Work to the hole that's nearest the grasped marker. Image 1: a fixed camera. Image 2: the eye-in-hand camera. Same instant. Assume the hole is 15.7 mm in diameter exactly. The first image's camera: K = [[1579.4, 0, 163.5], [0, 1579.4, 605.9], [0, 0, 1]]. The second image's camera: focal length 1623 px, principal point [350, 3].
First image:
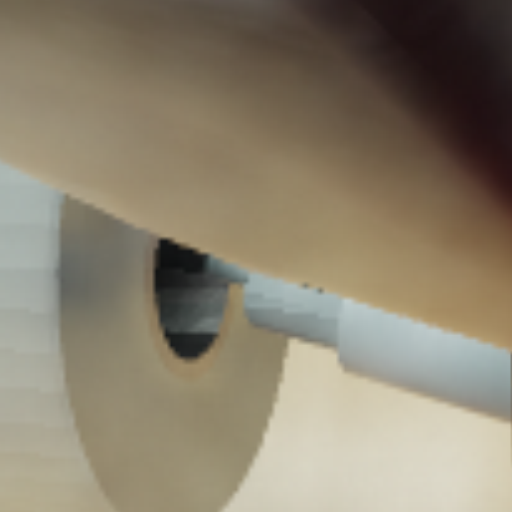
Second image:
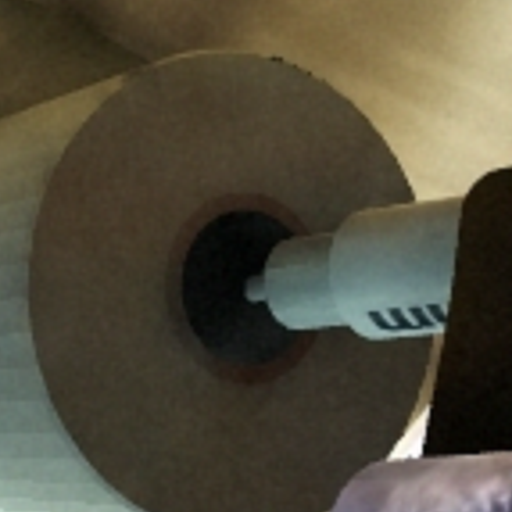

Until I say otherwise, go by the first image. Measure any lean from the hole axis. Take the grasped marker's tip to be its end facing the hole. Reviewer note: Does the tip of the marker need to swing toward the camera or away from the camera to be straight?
The tip needs to swing 4° toward the camera.

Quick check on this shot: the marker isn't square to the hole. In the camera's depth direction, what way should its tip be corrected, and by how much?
Toward the camera, 4°

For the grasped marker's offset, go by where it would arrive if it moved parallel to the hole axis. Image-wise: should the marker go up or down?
Down

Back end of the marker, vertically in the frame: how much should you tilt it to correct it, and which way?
12°, up

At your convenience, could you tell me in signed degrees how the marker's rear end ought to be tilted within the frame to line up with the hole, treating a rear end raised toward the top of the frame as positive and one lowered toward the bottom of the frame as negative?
+12°
